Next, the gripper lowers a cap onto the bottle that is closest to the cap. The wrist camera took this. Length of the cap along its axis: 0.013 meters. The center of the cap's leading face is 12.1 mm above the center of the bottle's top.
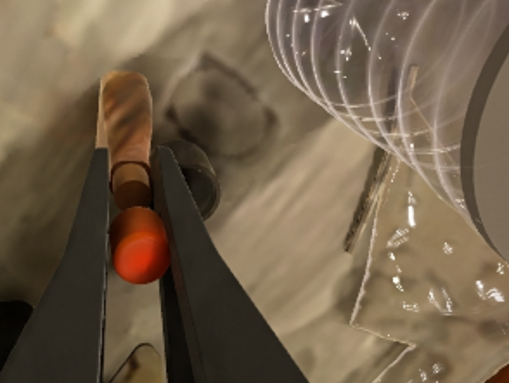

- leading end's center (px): [136, 230]
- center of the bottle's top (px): [133, 197]
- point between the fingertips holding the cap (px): [131, 159]
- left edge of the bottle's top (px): [114, 200]
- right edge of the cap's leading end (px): [164, 226]
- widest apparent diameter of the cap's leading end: 56 px
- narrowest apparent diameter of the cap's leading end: 51 px
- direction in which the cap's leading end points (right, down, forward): [-0.10, -0.24, 0.96]
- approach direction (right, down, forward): [-0.10, -0.35, 0.93]
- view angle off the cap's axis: 26.6°
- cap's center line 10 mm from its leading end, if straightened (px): [140, 257]
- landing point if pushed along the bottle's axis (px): [132, 203]
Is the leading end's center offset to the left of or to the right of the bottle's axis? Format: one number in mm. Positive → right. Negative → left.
-0.4
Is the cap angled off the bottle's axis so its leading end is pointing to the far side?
yes
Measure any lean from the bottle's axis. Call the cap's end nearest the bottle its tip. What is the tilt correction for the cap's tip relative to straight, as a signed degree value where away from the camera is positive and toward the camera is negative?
-6.4°
